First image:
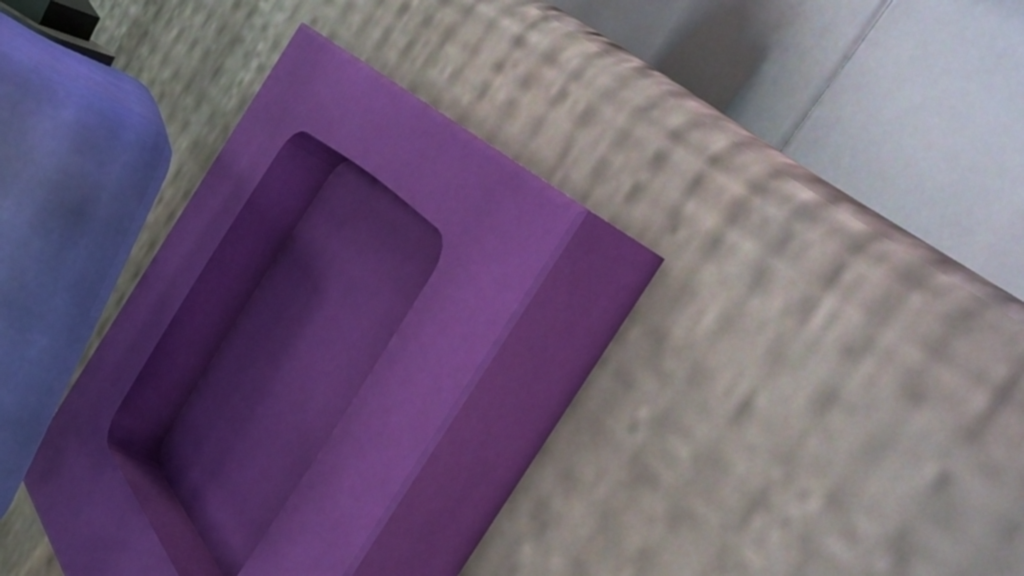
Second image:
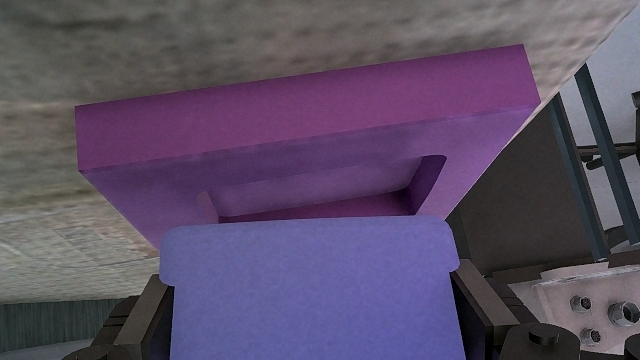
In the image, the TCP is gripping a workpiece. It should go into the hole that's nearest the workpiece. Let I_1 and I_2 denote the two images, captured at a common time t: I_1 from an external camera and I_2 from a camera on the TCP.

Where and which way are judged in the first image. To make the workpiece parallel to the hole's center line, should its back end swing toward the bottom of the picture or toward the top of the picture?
Up

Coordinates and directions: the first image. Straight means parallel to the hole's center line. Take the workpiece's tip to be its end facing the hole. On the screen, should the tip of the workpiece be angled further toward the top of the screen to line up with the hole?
No

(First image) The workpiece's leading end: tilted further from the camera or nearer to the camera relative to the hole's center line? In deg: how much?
Nearer, 15 degrees

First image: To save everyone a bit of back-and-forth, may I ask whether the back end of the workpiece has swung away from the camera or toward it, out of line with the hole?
Away

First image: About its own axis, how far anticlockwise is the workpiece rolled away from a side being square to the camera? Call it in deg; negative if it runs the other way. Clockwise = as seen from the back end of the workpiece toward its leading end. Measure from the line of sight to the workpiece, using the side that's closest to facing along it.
-14

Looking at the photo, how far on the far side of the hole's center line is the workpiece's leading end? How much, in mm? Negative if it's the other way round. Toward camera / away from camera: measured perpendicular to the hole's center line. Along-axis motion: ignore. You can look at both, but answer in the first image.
21.3

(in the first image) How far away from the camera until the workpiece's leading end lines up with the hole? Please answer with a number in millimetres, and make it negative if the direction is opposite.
-21.3

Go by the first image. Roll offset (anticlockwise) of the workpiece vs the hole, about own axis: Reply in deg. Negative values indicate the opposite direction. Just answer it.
0
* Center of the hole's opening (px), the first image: (257, 347)
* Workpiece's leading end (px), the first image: (85, 290)
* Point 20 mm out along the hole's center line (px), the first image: (162, 300)
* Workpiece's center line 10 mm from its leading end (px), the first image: (31, 268)
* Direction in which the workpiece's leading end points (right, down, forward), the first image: [0.86, 0.38, 0.34]
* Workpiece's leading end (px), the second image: (309, 274)
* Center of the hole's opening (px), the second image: (322, 207)
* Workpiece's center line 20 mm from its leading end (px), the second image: (312, 344)
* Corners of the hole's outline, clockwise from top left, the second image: (192, 190), (457, 150), (412, 219), (223, 249)
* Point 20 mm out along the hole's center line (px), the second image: (333, 267)
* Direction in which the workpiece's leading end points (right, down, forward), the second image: [-0.05, -0.84, 0.53]
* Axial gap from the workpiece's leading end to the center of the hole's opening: 24.3 mm
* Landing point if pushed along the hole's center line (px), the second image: (295, 193)
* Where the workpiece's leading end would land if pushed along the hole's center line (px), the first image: (198, 345)
